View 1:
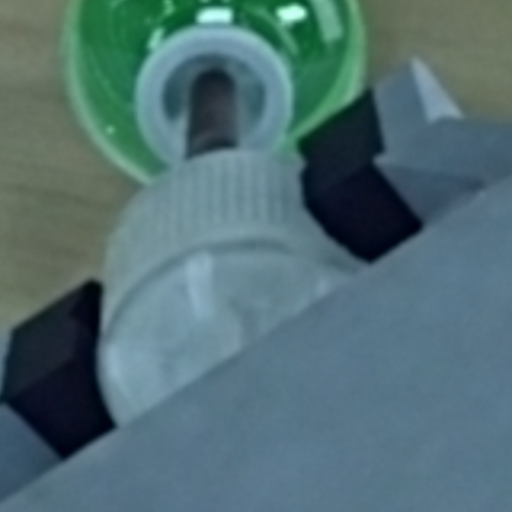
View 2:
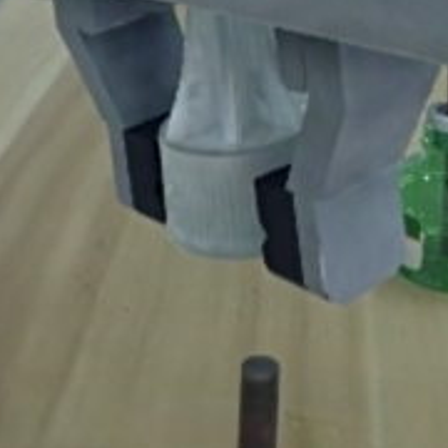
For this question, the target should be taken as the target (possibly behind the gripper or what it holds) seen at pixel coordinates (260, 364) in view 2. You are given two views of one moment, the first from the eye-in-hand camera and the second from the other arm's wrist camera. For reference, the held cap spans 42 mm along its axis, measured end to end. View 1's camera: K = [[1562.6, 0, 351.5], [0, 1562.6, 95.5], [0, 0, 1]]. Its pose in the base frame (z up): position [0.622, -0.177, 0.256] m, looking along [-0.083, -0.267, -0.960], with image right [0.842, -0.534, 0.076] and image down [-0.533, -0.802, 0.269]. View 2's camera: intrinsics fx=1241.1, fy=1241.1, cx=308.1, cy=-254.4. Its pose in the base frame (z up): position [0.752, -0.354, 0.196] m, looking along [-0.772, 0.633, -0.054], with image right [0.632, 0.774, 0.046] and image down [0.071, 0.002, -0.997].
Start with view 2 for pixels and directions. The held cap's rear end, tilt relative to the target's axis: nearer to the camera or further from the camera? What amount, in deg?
nearer, 1°
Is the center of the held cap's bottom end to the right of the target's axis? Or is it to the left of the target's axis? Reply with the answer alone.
left
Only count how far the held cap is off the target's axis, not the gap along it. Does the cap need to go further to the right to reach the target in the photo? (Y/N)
Y
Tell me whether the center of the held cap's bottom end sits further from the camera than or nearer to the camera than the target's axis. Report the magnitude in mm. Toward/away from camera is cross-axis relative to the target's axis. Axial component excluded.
nearer, 3.9 mm
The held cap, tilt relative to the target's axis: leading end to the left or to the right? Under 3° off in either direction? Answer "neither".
right
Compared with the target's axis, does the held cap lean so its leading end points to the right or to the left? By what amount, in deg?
right, 9°
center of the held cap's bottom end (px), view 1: (245, 270)
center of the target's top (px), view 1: (212, 161)
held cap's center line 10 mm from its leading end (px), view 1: (247, 324)
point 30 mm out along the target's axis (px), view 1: (209, 253)
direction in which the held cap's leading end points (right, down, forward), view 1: [-0.08, -0.42, 0.91]
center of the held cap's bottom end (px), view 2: (252, 219)
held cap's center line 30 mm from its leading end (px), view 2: (231, 46)
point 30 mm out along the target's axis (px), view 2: (268, 195)
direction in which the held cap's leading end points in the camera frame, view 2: [0.11, 0.99, 0.07]
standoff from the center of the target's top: 27.5 mm
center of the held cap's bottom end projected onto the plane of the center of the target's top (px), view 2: (245, 376)
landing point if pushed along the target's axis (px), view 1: (243, 184)
